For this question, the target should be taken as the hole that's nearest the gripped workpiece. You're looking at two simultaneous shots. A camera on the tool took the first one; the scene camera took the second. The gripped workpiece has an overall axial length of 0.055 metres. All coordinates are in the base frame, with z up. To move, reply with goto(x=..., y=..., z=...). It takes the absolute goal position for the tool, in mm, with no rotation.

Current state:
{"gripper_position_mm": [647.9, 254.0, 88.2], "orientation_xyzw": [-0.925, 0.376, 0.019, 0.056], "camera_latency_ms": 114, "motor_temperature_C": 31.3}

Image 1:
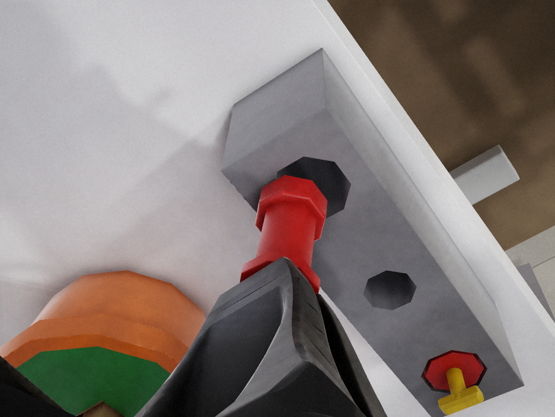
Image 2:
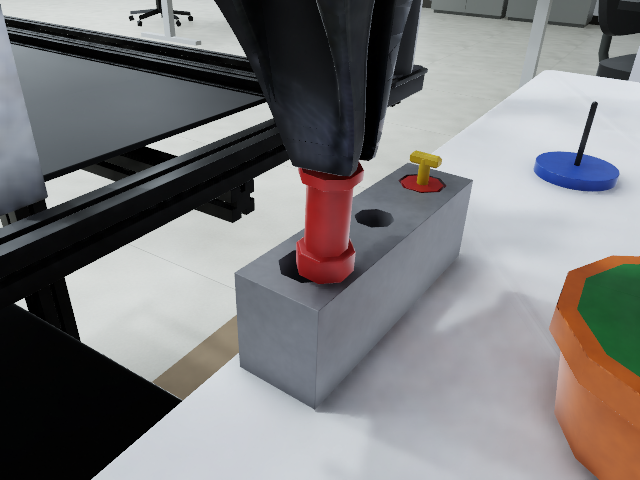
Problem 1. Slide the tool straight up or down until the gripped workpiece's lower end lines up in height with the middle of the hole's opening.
goto(x=647.9, y=254.0, z=86.9)
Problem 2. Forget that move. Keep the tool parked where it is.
goto(x=647.9, y=254.0, z=88.2)
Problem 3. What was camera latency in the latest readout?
114 ms
